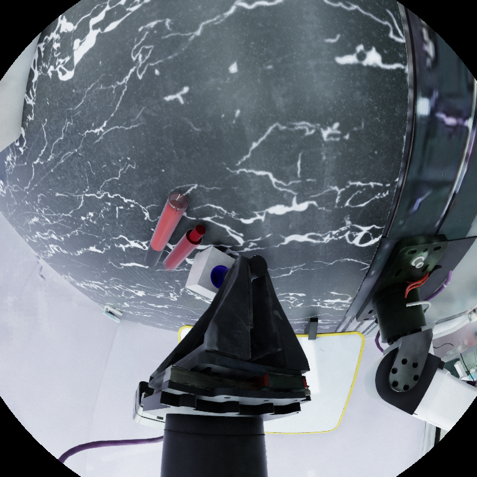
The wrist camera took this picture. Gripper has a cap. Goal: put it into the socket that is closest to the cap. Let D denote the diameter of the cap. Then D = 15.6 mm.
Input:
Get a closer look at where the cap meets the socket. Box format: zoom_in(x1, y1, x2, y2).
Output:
zoom_in(190, 230, 290, 330)
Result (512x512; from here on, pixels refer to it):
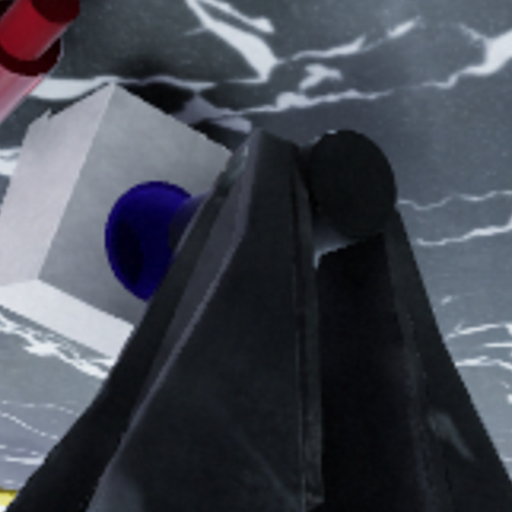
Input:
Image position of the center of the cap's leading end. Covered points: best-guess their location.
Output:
(207, 240)
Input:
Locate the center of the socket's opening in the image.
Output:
(161, 242)
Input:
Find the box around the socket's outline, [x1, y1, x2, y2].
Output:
[111, 188, 207, 297]
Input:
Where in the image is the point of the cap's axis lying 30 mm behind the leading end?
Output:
(314, 198)
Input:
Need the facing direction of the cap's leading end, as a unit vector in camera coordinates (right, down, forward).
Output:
[-0.54, 0.35, 0.76]
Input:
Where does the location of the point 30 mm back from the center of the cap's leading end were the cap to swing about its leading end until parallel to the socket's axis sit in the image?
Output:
(317, 214)
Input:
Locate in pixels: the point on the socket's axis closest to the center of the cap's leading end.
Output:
(164, 241)
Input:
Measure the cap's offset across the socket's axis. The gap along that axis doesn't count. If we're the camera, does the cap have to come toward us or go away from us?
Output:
toward us
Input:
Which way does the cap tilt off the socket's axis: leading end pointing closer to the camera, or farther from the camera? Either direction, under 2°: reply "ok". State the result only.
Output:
ok
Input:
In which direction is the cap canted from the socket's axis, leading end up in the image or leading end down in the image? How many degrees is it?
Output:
down, 4°
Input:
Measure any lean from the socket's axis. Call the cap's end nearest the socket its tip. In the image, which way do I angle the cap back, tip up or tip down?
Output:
Tip up
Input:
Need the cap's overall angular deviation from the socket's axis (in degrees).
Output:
4°
